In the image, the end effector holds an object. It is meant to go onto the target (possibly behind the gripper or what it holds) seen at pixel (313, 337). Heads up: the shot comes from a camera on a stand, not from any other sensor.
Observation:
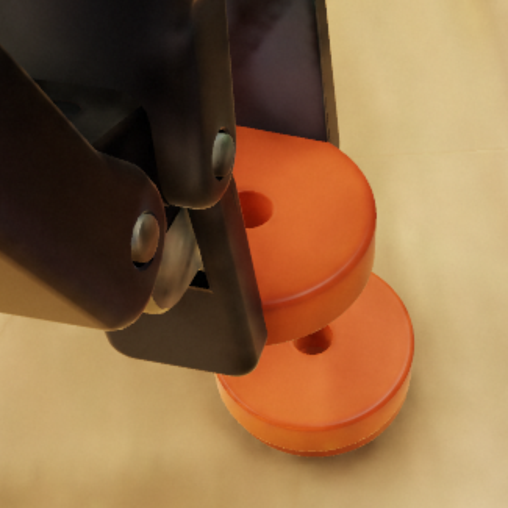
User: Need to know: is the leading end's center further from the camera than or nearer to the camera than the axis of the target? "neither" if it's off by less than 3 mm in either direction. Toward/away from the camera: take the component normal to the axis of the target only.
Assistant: neither

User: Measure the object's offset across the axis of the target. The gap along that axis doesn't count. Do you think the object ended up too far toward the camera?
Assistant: Yes

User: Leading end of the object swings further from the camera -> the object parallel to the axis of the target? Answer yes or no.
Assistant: Yes

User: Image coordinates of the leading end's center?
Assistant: [254, 253]

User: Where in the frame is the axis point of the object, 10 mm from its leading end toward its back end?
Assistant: [250, 208]

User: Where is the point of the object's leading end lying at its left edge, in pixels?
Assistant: [132, 260]

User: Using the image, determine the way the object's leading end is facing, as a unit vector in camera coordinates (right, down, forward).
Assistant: [-0.05, 0.61, 0.79]

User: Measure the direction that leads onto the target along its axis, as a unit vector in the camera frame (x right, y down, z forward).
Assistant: [-0.05, 0.53, 0.84]

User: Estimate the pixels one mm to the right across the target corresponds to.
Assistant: 5.5

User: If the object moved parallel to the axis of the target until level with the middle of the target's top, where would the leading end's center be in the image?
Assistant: [265, 351]
